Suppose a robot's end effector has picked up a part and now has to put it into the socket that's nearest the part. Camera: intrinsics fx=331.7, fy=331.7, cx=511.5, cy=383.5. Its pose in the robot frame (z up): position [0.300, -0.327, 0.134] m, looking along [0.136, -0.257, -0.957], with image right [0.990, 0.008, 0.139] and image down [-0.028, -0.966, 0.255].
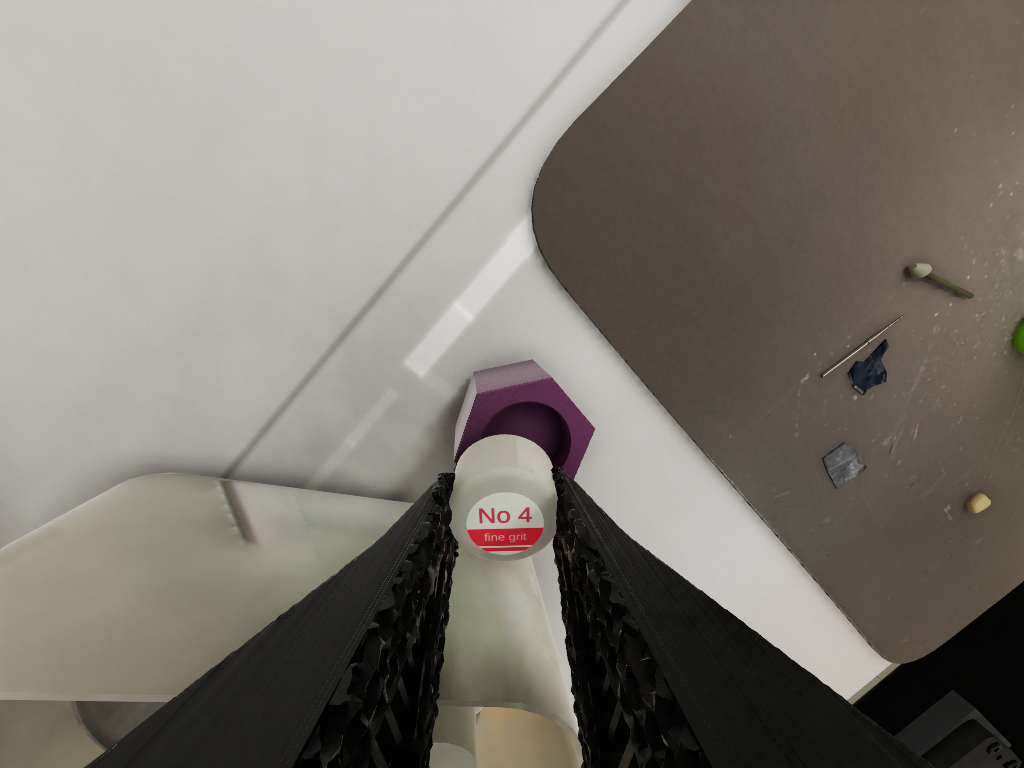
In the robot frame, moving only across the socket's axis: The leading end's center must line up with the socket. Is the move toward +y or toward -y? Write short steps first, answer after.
Move to the right ≈ 9.9 mm, along [0.96, 0.28, 0.00]
Move away from the viewer ≈ -0.9 mm, along [0.28, -0.96, 0.00]
y: 9.9 × 0.28 + -0.9 × -0.96 = 3.6 mm
So: +y

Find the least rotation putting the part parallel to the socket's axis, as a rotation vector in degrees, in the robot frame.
[-5, 7, 0]

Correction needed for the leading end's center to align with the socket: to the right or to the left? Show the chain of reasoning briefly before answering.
Leading end at [504, 478], socket at [526, 445]
Gap along the axis ≈ 14.1 mm
Pushed straight in, it lands at [499, 456]
Its miss has a component of 28.5 px to the left
Scale that way ≈ 2.88 px/mm
Offset = 28.5 / 2.88 = 9.9 mm
So: right

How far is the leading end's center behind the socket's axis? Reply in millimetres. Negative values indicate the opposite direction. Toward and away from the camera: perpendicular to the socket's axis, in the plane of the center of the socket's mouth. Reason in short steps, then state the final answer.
Leading end at [504, 478], socket at [526, 445]
Gap along the axis ≈ 14.1 mm
Pushed straight in, it lands at [499, 456]
Its miss has a component of 2.2 px away from the viewer
Scale that way ≈ 2.6 px/mm
Offset = 2.2 / 2.6 = 0.8 mm
So: +0.8

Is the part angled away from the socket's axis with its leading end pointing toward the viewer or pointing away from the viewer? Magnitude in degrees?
3 degrees toward

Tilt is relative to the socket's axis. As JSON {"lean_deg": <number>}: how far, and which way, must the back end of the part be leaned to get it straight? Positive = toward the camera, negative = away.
{"lean_deg": 3}

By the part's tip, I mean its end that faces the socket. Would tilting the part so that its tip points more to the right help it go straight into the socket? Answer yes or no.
no

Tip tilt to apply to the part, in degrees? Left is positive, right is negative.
+8°

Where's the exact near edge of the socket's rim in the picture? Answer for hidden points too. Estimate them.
[513, 403]

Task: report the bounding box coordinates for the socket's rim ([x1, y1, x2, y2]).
[479, 401, 570, 487]

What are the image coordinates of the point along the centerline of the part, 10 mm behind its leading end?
[504, 499]

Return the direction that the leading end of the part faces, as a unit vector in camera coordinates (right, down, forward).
[-0.02, -0.33, 0.94]

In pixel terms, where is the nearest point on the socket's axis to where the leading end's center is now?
[534, 465]
